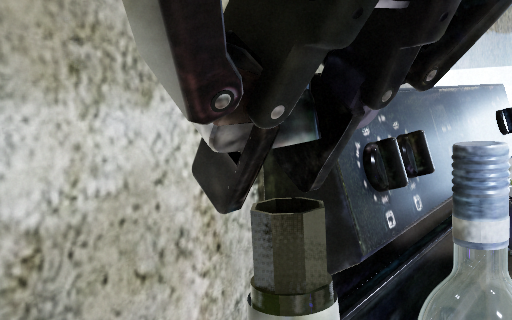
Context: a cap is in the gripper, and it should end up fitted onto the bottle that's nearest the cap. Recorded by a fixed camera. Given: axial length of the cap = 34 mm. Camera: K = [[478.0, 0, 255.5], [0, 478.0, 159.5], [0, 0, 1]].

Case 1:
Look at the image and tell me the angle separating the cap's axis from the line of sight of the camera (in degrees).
88

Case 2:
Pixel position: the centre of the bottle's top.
x=287, y=205

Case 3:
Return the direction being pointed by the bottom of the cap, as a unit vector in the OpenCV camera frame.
[0.19, 0.98, 0.05]

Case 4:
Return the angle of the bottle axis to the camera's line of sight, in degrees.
77

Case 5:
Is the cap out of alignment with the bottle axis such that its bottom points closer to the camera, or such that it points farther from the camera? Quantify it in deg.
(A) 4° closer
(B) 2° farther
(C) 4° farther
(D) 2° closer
A

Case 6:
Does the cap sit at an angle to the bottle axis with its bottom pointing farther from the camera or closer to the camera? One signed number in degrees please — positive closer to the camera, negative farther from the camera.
+4

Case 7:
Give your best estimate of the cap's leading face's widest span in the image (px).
96

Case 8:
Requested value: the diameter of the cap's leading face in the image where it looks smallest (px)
3

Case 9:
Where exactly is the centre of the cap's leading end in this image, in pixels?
x=273, y=146

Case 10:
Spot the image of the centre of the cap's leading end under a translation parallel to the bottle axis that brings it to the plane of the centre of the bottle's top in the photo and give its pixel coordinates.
x=276, y=207

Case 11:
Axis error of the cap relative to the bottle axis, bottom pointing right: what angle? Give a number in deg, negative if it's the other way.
+8

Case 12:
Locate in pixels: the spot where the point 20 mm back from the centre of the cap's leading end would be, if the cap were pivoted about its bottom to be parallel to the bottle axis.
x=270, y=84

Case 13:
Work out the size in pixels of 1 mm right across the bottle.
3.0
